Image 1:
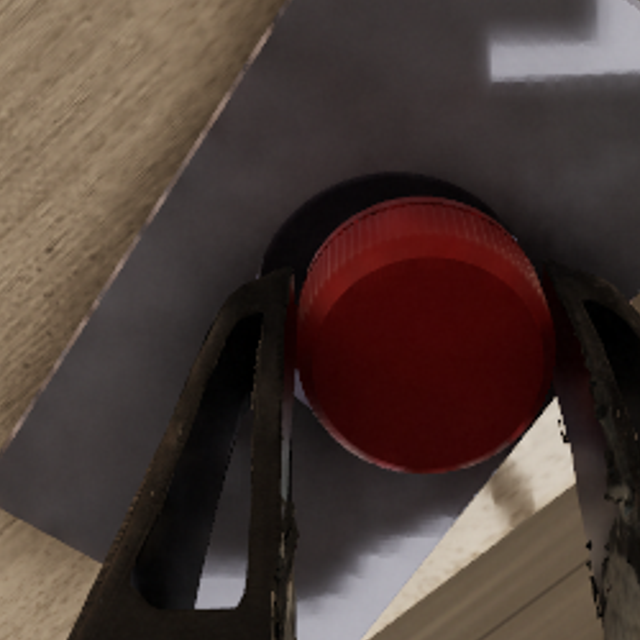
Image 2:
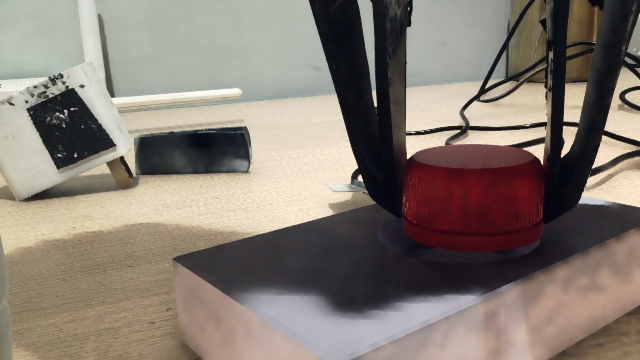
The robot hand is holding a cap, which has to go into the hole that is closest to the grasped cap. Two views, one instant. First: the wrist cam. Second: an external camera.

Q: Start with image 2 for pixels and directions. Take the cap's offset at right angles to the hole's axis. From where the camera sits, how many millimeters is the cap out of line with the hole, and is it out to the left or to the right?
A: 3 mm, to the right
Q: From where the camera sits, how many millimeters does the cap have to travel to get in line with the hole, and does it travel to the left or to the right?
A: 3 mm, to the left
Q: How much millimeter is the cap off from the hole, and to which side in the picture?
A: 3 mm to the right
